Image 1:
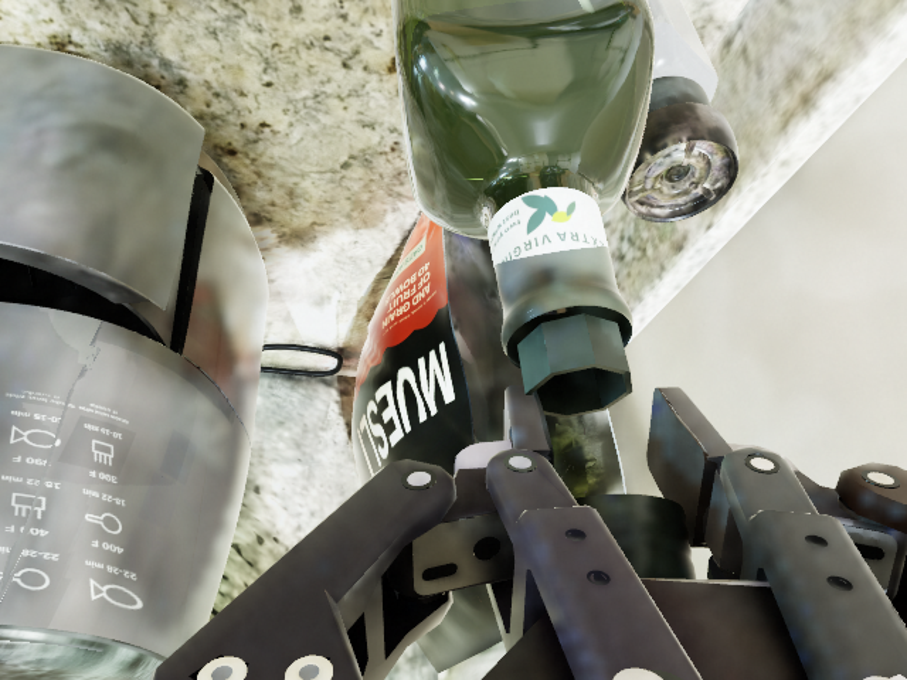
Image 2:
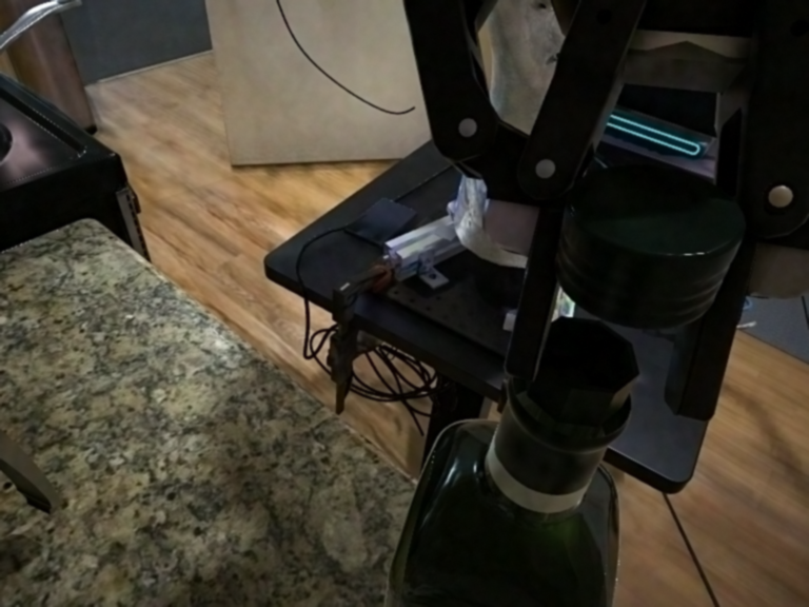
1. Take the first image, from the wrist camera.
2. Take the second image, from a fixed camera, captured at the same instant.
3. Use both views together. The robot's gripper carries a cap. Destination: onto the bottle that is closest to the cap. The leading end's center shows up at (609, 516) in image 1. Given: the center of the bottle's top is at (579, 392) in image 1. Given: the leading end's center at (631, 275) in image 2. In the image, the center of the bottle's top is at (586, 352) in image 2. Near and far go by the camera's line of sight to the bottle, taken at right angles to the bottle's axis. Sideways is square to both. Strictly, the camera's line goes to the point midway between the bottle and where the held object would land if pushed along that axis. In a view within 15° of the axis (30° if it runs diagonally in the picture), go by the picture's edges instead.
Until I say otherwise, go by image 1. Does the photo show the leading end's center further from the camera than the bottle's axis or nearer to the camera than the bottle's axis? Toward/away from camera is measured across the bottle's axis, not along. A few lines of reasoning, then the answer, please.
Image 1: leading end at (609, 516), bottle at (579, 392)
Image 2: leading end at (631, 275), bottle at (586, 352)
Let g be the gap along the axis, d the offset away from image 1's camera, and s the offset to the right in image 1
s ≈ 0.6 mm
In image 1 it looks 27.2 mm out along the axis: 0.89 g + 0.46 d = 27.2
In image 2 it looks 18.1 mm out along the axis: 0.73 g - 0.64 d + 0.26 s = 18.1
Solving: g = 28.3 mm, d = 4.3 mm
Answer: Further

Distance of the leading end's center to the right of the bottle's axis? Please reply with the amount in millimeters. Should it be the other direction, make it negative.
0.6

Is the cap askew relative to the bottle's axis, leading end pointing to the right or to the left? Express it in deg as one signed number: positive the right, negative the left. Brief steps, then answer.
Leading end at (609, 516)
10 mm back along its center line: (614, 564)
If it were straight, that would be at (619, 563)
The difference has a component of 5.1 px to the left
At about 4.9 px/mm, that's 5.1 / 4.9 = 1.0 mm
Its rear end leans asin(1.0 / 10) = 6° that way, so its leading end points to the right
Answer: 6
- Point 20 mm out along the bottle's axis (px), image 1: (597, 473)
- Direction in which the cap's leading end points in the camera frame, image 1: [0.01, -0.86, 0.51]
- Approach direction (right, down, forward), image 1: [-0.09, -0.83, 0.55]
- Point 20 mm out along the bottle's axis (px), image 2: (613, 291)
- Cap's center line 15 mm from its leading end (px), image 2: (651, 214)
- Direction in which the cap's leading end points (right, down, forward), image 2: [0.04, 0.72, 0.69]
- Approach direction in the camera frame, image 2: [-0.07, 0.73, 0.68]
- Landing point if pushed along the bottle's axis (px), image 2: (591, 365)
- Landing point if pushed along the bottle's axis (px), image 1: (584, 400)

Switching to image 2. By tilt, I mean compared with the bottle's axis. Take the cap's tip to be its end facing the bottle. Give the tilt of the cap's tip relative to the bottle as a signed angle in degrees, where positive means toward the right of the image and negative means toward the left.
+5°

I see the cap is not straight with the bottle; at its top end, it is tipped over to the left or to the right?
It is tipped to the left.
